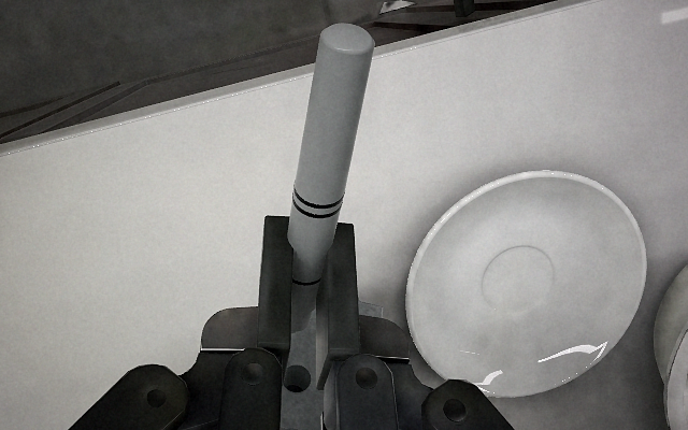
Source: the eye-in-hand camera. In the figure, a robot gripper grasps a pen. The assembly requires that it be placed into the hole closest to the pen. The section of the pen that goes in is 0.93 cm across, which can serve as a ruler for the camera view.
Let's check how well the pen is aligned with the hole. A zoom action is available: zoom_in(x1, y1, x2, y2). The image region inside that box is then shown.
zoom_in(200, 230, 400, 430)
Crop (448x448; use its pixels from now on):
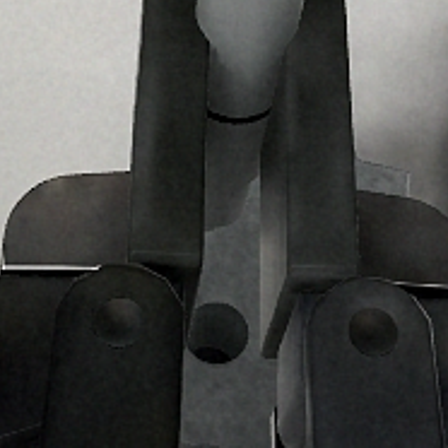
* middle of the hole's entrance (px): (216, 332)
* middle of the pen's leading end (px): (207, 227)
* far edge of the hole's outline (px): (221, 302)
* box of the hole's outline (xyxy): [183, 302, 248, 363]
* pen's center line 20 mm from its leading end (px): (221, 144)
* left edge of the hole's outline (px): (183, 326)
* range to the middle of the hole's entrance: 20.9 cm
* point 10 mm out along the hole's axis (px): (222, 304)
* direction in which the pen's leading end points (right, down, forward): [-0.15, 0.67, 0.73]
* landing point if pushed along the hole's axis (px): (188, 330)
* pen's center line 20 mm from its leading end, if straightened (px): (221, 149)
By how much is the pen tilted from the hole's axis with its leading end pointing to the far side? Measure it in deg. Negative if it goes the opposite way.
-2
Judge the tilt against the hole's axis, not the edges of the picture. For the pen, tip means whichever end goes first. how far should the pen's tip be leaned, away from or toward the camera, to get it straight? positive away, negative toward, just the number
+2°
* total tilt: 2°
